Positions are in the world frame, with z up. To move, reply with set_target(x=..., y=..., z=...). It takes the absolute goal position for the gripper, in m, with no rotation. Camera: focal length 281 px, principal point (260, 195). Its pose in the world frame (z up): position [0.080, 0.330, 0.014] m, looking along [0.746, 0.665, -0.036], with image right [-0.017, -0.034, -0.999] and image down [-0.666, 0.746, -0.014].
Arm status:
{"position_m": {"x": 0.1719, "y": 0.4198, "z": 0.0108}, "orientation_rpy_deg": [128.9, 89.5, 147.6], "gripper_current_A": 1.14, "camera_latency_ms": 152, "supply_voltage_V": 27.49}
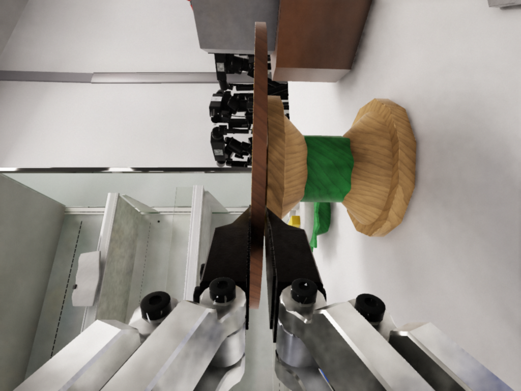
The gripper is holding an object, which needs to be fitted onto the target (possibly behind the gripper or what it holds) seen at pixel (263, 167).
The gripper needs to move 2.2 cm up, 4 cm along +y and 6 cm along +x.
set_target(x=0.2319, y=0.4598, z=0.0328)
